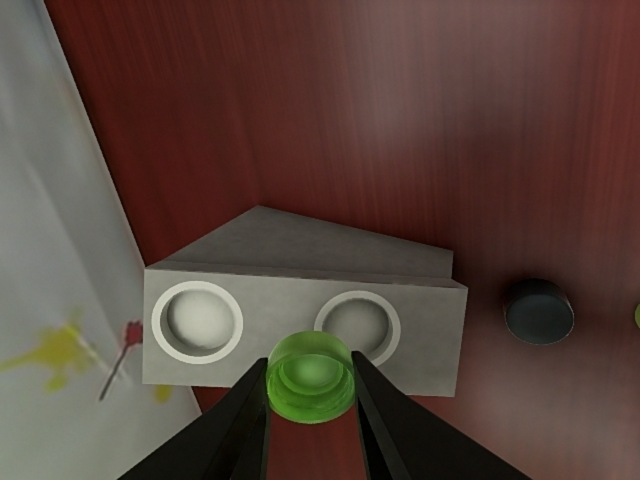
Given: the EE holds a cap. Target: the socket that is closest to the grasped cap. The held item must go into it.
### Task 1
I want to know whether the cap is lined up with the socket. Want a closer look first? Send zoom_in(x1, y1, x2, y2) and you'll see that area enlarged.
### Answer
zoom_in(160, 150, 480, 470)
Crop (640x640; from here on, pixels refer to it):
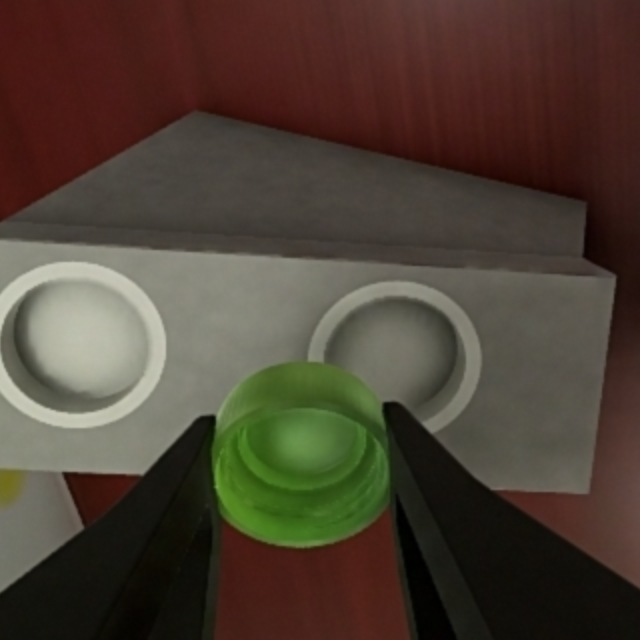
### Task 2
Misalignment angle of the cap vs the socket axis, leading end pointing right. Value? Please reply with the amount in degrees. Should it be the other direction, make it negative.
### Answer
3
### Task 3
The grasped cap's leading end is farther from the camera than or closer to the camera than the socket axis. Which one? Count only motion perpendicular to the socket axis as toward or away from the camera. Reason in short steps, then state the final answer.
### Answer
Leading end at (302, 426), socket at (394, 362)
Gap along the axis ≈ 29.5 mm
Pushed straight in, it lands at (298, 364)
Its miss has a component of 21.8 px closer to the camera
Scale that way ≈ 4.27 px/mm
Offset = 21.8 / 4.27 = 5.1 mm
Final answer: Closer
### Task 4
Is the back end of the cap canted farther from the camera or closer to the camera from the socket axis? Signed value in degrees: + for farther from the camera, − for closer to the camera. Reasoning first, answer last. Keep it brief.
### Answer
If it were straight, the cap would be seen about 26° from end-on
It's seen about 39° from end-on
Its back end leans 39 - 26 = 13° farther from the camera, so its leading end points closer to the camera
Final answer: 13
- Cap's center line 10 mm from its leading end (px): (303, 466)
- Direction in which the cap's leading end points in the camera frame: [-0.04, -0.33, 0.94]
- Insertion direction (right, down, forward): [-0.05, -0.12, 0.99]
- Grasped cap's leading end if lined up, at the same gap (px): (420, 424)
